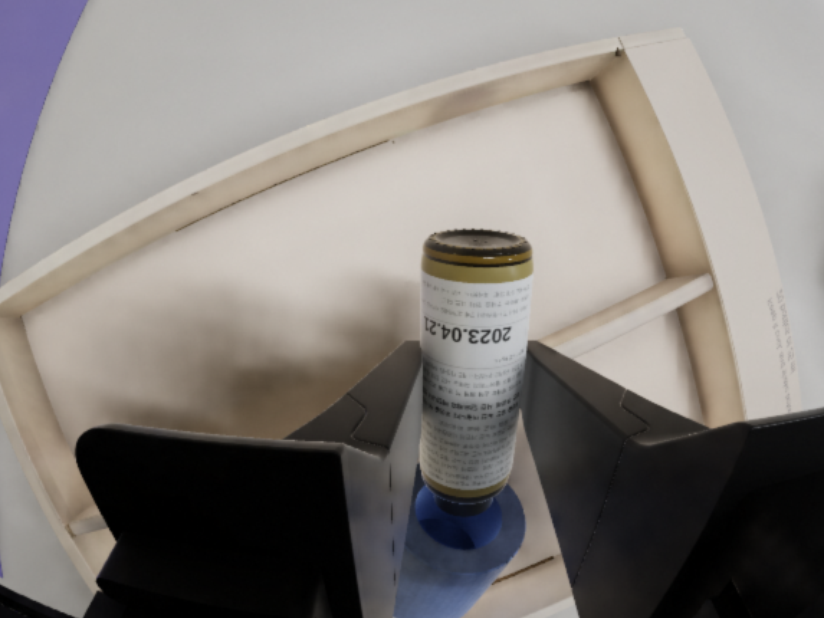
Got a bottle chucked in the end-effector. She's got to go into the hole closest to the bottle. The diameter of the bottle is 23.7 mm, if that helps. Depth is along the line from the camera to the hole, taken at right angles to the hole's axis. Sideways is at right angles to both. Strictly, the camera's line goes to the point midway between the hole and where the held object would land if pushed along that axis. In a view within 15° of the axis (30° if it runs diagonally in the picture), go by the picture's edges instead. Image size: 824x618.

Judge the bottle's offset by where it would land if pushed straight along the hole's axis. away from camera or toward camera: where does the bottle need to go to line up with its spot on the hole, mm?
toward camera, 3 mm
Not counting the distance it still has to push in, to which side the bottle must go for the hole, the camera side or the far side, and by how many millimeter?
To the camera side, 3 mm.
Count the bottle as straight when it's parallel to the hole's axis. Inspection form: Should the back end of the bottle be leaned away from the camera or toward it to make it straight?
The back end should be leaned 6° toward the camera.
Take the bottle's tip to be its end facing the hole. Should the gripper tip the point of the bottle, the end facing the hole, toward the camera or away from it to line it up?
Away from it
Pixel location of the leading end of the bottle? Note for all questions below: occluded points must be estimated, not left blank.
[463, 496]
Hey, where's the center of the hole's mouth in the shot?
[459, 511]
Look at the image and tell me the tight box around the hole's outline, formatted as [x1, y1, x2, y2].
[415, 476, 501, 549]
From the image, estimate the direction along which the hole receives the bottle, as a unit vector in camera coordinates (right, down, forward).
[-0.20, 0.84, 0.50]
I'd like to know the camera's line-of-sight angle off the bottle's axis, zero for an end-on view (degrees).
47
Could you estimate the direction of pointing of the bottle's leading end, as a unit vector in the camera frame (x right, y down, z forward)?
[0.00, 0.95, 0.32]
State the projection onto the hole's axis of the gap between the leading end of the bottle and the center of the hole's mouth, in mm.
4
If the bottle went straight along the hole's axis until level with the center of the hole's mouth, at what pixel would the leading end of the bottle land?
[459, 503]
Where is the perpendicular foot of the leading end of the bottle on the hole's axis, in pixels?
[463, 504]
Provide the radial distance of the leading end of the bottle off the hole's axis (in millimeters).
3
